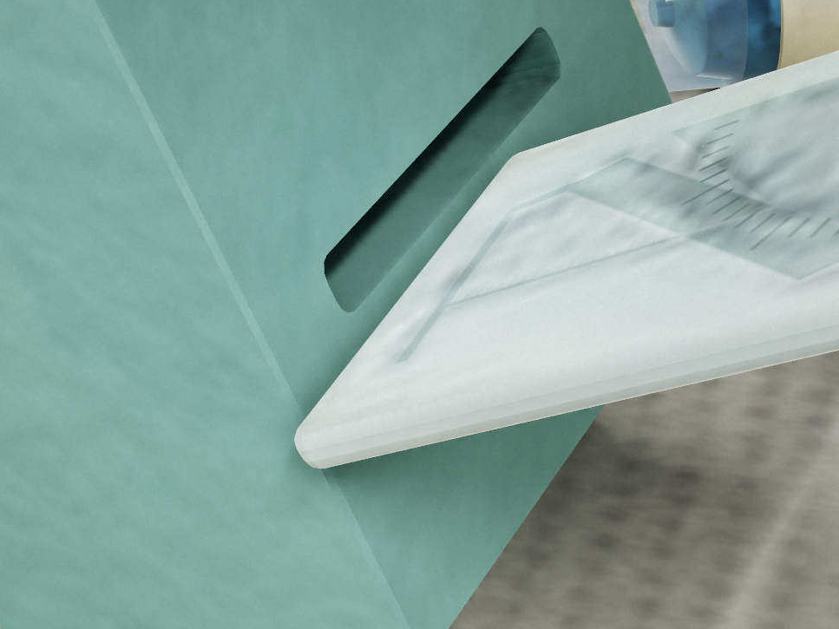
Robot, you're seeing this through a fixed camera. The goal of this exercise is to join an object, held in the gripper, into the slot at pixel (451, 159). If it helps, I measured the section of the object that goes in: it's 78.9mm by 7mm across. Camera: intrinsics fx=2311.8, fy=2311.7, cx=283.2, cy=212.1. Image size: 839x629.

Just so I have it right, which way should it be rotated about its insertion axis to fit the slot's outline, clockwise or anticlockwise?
Clockwise

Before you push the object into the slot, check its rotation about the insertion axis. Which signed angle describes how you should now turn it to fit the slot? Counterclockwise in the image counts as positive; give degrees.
-2°

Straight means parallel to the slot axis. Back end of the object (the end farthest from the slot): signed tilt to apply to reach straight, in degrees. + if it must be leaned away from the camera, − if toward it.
3°

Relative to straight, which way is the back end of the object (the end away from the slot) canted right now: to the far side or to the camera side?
Camera side

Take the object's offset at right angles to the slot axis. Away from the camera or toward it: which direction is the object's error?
Toward the camera.

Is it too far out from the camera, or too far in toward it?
Too far in toward the camera, 22.9 mm.

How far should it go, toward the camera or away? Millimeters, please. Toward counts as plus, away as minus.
-22.9 mm

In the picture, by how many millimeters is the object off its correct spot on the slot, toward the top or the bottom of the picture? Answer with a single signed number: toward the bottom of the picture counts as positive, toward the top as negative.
+21.3 mm

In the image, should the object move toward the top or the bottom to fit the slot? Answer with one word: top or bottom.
top

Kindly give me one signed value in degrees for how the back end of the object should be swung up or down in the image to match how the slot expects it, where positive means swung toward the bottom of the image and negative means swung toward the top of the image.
+5°

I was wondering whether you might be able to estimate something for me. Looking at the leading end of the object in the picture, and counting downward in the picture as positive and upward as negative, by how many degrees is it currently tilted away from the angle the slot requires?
+5°
